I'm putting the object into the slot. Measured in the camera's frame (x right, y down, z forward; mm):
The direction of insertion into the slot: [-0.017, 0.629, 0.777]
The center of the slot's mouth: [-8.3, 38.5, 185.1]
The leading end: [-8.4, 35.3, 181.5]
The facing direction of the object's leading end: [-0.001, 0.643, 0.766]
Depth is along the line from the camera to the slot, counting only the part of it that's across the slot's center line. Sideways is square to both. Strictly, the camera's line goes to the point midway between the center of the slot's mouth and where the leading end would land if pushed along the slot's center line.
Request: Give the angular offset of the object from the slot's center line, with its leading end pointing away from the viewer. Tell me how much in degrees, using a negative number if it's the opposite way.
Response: -1

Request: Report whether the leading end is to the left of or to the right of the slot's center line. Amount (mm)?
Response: 0.1 mm left

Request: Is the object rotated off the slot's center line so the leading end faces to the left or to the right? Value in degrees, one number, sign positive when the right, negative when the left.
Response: 1

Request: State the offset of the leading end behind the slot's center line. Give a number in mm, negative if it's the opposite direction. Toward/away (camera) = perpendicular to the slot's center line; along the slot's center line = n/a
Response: 0.2
